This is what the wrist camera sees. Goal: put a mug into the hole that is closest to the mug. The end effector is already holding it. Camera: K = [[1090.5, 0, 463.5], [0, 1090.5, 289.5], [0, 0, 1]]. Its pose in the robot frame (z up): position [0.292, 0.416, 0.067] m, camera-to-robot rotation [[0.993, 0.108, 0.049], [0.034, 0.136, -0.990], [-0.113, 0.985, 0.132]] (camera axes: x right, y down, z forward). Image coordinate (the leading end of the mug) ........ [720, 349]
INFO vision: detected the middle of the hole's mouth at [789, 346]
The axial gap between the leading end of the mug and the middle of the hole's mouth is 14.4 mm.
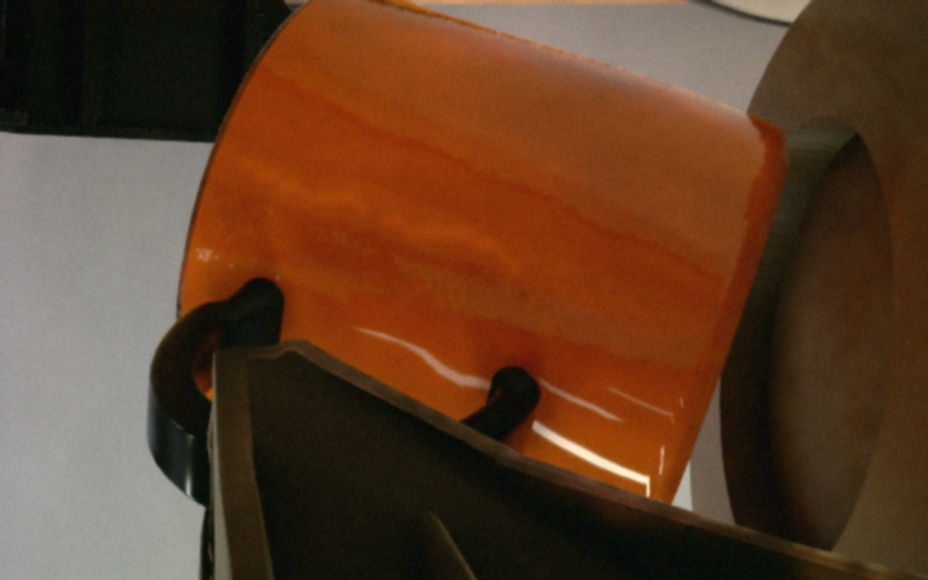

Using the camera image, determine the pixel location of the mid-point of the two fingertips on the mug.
[318, 414]

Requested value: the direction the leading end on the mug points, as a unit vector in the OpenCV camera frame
[0.92, 0.32, -0.20]

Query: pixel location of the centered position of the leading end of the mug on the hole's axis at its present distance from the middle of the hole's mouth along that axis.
[714, 338]

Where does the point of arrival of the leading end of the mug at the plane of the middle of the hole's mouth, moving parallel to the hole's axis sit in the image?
[797, 357]

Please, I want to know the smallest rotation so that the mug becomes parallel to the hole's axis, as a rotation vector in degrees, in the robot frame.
[0, 11, -16]

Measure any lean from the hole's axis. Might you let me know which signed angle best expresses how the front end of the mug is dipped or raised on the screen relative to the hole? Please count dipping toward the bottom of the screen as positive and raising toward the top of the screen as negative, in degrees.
+13.2°

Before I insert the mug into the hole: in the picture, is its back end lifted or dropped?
Lifted

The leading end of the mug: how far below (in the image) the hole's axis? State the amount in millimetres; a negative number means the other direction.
1.8

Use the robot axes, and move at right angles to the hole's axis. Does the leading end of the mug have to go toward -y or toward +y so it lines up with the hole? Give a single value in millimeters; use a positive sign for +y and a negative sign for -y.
-4.9

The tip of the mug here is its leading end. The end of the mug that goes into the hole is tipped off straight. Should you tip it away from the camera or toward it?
away

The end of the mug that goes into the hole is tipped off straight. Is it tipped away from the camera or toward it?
toward

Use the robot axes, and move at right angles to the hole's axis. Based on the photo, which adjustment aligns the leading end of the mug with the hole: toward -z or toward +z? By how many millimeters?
-z, 1.1 mm

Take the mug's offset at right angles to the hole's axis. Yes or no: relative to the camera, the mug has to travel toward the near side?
No

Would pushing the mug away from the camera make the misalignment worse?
No

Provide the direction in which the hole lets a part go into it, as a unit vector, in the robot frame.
[1.00, 0.00, 0.00]

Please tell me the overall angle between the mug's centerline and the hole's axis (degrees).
19.3°
